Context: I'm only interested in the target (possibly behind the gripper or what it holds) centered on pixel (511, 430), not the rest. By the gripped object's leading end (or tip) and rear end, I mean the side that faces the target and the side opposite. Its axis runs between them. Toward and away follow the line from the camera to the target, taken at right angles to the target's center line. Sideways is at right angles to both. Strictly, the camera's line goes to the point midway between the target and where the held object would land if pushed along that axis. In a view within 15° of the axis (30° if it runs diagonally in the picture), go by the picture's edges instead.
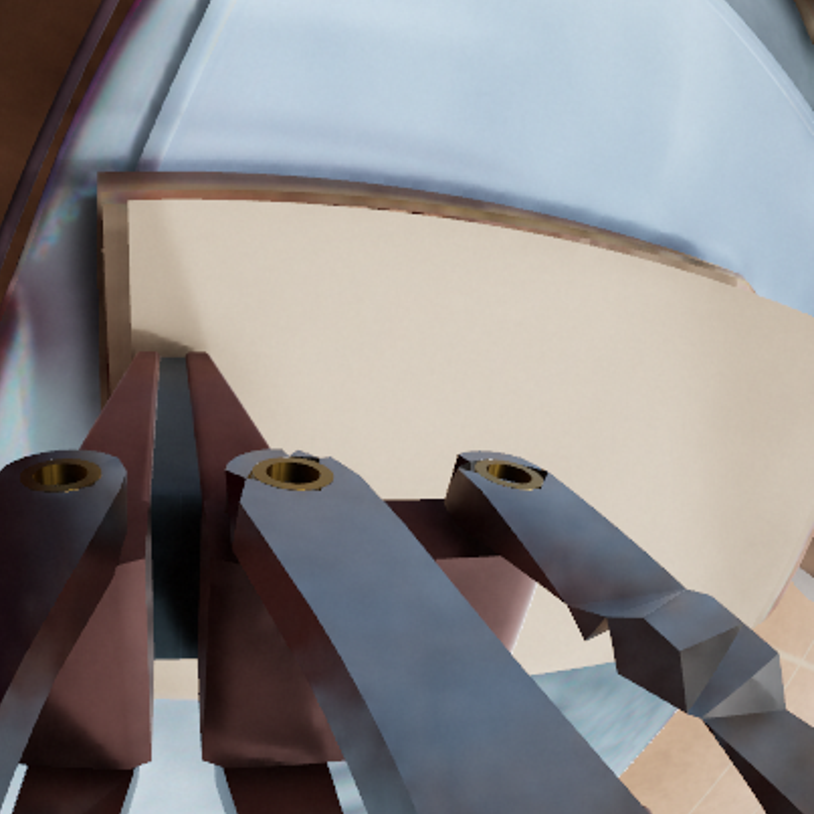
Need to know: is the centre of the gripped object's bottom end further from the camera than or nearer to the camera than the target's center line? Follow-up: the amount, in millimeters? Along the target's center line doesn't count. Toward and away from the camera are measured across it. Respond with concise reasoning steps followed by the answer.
Leading end at (630, 502), target at (511, 430)
Gap along the axis ≈ 39.7 mm
Pushed straight on, it lands at (552, 454)
Its miss has a component of 47.7 px further from the camera
Scale that way ≈ 2.47 px/mm
Offset = 47.7 / 2.47 = 19.3 mm
Final answer: Further, 19.3 mm
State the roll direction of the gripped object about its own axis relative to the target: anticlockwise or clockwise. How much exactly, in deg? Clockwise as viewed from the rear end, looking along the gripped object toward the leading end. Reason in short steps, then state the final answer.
Across its leading end, its midline runs from (557, 668) to (689, 277)
Matched to the target, that would run from (561, 668) to (685, 276)
So it's rolled about 1° clockwise
Final answer: Clockwise, 1°
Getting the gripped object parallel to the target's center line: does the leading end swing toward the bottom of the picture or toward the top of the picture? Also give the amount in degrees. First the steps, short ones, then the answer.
Leading end at (630, 502)
10 mm back along its center line: (652, 522)
If it were straight, that would be at (654, 517)
The difference has a component of 5.3 px toward the bottom of the picture
At about 3.95 px/mm, that's 5.3 / 3.95 = 1.3 mm
Its rear end leans asin(1.3 / 10) = 7° that way, so its leading end points toward the top of the picture
Final answer: Down, 7°
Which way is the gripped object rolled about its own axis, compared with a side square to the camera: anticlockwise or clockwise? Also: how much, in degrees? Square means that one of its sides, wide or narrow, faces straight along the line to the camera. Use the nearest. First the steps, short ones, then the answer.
Across its leading end, its midline runs from (557, 668) to (689, 277)
Square to the camera, that would run from (492, 662) to (745, 322)
So it's rolled about 28° anticlockwise
Final answer: Anticlockwise, 28°
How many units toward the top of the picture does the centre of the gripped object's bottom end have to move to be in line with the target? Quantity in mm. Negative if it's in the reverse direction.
0.4
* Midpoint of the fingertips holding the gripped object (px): (172, 409)
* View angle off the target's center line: 36°
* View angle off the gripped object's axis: 51°
